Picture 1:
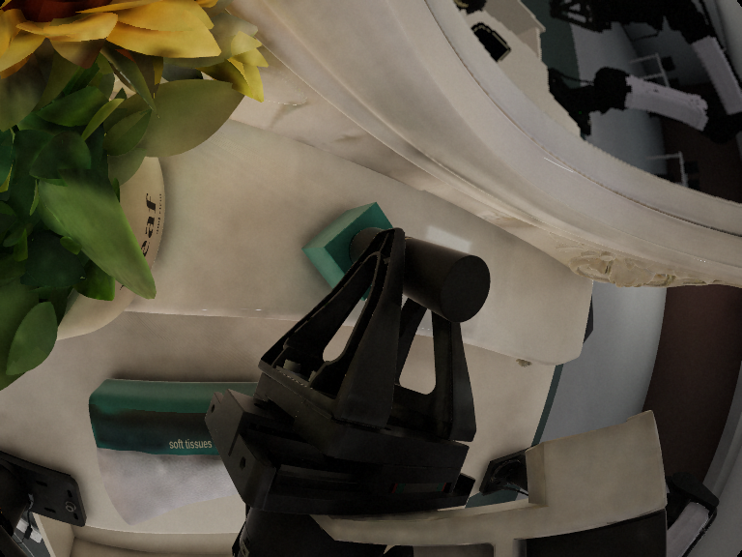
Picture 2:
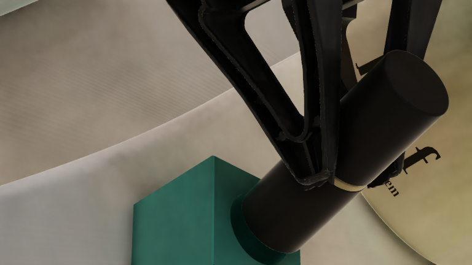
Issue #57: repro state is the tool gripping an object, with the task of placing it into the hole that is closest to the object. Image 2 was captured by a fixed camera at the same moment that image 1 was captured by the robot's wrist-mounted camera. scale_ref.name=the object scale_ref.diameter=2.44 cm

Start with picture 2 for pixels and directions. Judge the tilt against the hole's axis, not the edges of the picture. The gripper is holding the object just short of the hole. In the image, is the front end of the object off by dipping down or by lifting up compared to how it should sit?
down
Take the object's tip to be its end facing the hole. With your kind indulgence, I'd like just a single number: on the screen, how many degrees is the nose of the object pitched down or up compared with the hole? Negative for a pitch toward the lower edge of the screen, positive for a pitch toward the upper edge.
-11°
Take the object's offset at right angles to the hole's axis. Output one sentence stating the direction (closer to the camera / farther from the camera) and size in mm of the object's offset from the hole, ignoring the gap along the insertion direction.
The object is 1.7 mm farther from the camera.
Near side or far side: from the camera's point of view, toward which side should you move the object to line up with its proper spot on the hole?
Near side
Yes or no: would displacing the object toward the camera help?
Yes
